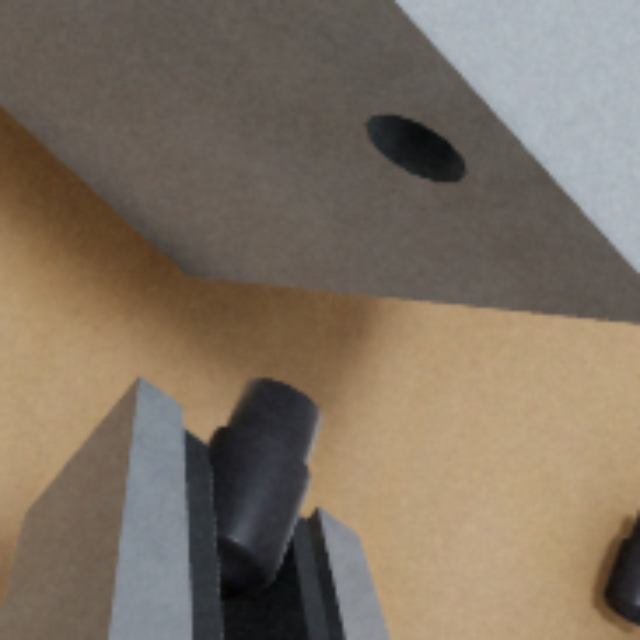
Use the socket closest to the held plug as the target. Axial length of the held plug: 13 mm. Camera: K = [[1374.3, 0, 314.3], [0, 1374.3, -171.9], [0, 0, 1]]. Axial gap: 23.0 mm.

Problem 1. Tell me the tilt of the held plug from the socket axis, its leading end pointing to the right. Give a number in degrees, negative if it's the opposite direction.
-5

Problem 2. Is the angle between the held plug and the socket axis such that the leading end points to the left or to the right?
left

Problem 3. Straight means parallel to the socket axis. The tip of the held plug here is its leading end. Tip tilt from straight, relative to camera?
12° away from the camera.

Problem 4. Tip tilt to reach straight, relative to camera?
12° toward the camera.

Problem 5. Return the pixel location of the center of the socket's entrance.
(415, 149)

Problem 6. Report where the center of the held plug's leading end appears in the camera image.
(282, 404)

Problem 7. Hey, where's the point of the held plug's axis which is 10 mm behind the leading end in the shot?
(230, 530)

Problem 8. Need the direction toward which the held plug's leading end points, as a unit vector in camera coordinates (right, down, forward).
[0.35, -0.59, 0.73]

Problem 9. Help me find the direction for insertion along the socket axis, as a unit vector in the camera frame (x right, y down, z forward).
[0.46, -0.68, 0.56]

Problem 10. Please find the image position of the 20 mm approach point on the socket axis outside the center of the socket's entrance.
(305, 362)

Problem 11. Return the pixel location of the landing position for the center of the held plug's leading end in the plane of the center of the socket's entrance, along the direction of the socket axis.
(410, 157)
